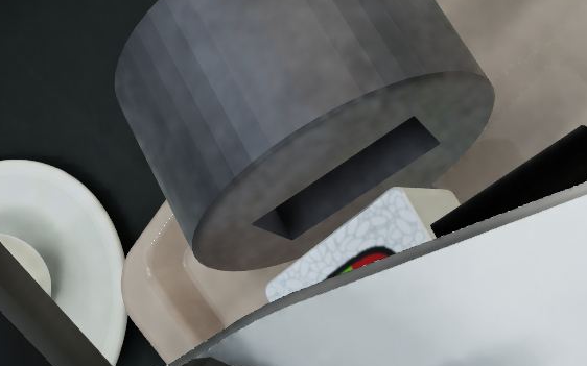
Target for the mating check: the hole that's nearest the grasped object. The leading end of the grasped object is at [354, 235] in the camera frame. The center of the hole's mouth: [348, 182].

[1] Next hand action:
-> Roll the grasped object 16° clockwise, as seen from its back end. Move the grasped object 0.0043 m right. Then guide it straight in.
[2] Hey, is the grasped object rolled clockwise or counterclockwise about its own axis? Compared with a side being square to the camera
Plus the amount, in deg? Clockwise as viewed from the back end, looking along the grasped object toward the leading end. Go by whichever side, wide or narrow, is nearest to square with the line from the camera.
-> Counterclockwise, 28°
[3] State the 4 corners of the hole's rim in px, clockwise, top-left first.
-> [250, 224], [413, 115], [440, 143], [292, 240]
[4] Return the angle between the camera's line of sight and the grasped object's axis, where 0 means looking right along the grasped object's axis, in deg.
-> 74°
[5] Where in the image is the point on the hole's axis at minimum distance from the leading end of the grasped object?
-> [373, 224]
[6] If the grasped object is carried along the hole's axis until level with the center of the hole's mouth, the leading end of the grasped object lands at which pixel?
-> [330, 193]
